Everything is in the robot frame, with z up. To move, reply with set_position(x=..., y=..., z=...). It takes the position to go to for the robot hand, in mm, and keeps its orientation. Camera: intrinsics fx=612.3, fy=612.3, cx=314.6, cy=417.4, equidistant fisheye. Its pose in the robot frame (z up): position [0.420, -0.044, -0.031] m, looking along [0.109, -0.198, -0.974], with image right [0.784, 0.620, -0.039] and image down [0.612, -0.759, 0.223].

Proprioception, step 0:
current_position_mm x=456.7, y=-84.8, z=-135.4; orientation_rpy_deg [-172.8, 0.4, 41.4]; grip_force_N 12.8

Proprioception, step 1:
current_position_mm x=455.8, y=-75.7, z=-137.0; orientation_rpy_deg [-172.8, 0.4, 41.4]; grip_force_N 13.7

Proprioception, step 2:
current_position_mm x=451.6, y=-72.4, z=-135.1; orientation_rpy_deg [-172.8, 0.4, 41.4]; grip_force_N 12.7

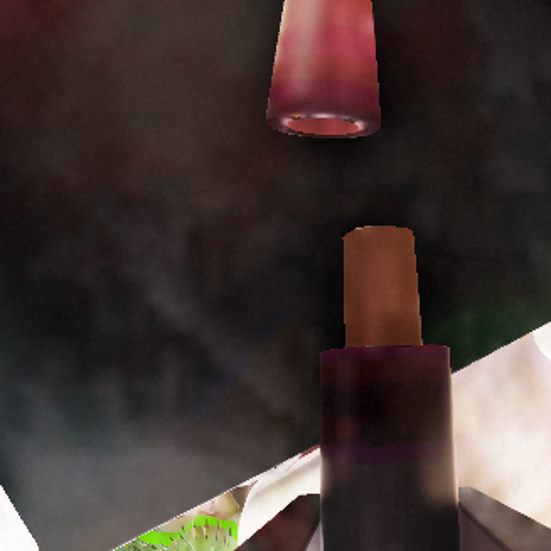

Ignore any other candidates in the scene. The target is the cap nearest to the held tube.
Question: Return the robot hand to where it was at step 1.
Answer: set_position(x=455.8, y=-75.7, z=-137.0)
